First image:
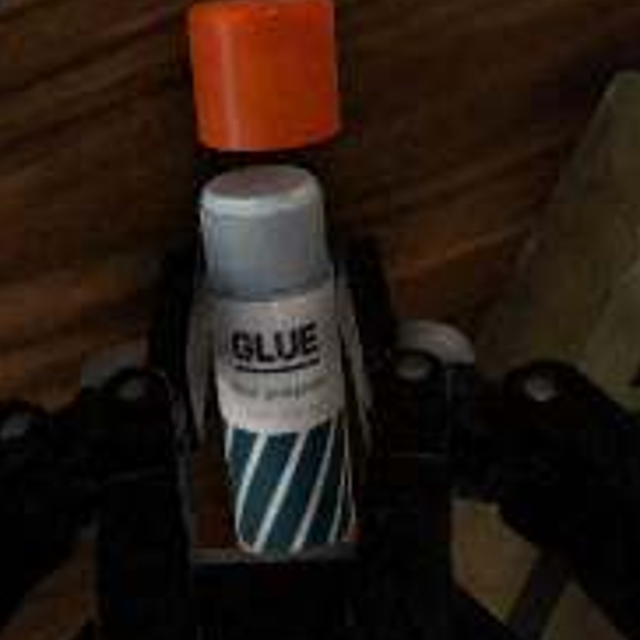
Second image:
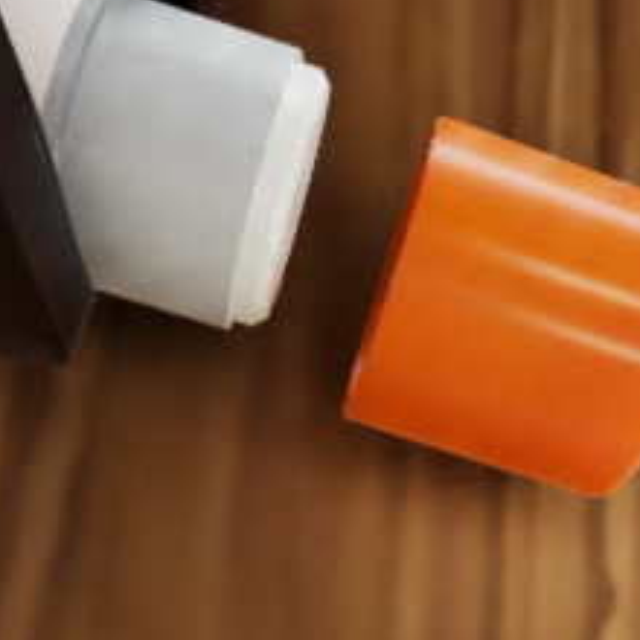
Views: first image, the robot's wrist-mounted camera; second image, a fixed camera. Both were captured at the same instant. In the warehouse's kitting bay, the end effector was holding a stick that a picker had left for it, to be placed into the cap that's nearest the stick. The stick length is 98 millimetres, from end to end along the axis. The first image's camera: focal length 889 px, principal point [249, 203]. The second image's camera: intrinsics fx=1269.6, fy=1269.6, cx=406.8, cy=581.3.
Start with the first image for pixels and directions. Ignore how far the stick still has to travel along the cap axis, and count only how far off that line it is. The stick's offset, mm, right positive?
-3.1 mm

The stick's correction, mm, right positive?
3.1 mm

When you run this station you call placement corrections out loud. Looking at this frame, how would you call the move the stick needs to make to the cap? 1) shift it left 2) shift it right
2
